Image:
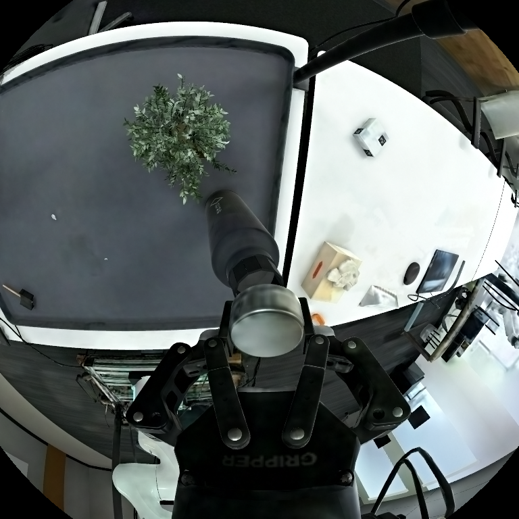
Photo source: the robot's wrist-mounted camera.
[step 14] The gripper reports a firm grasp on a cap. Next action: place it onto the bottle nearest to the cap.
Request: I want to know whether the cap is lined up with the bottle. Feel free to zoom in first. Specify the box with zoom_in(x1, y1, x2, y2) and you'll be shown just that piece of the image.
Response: zoom_in(190, 230, 320, 360)
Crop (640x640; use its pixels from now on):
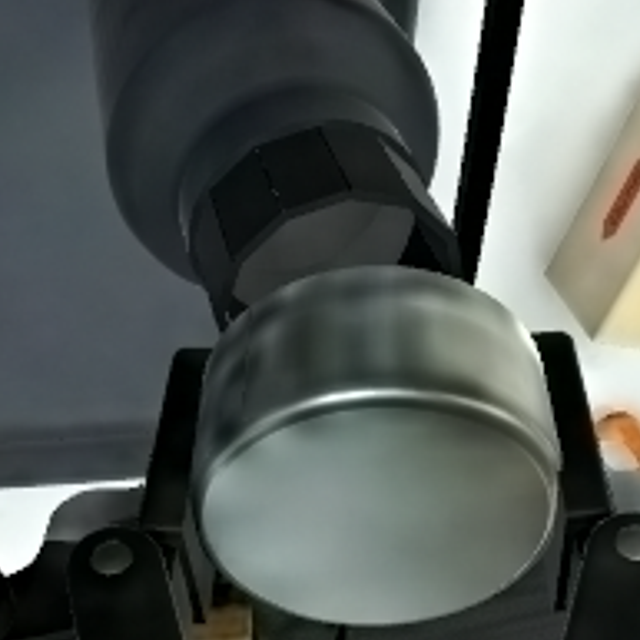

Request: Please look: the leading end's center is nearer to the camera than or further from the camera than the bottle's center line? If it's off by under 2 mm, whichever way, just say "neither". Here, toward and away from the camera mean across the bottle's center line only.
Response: nearer

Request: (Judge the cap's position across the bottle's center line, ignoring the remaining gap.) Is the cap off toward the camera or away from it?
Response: toward

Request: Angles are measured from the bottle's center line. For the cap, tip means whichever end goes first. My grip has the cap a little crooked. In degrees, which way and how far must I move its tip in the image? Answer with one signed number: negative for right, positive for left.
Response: 14°

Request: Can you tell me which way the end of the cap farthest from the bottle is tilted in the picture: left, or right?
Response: Left
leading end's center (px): (373, 400)
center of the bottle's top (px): (343, 302)
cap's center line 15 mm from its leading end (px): (377, 476)
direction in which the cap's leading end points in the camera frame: [-0.01, -0.51, 0.86]
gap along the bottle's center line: 28.4 mm
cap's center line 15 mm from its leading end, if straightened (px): (405, 471)
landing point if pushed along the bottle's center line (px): (325, 289)
